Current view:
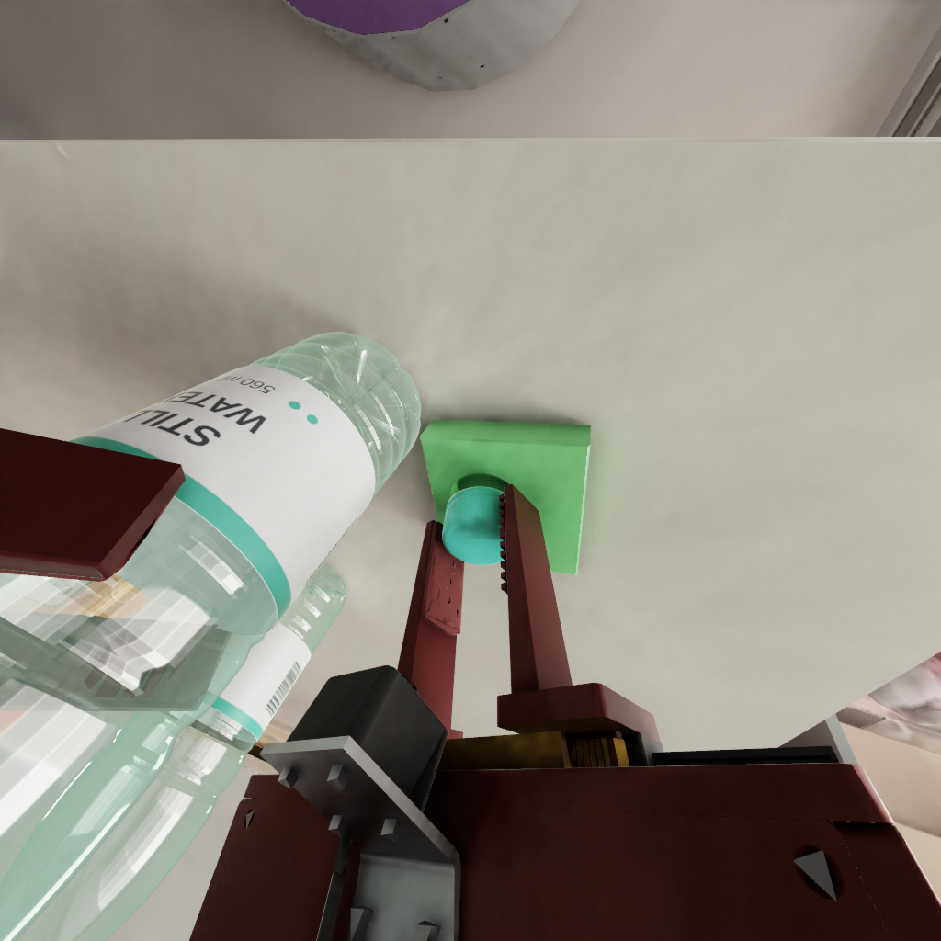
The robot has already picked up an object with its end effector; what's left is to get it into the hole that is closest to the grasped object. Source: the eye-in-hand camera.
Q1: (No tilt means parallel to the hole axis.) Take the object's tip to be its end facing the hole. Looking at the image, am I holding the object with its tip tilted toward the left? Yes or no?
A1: Yes
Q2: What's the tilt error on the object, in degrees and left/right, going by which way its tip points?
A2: 10.9° left
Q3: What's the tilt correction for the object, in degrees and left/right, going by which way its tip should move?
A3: 10.9° right
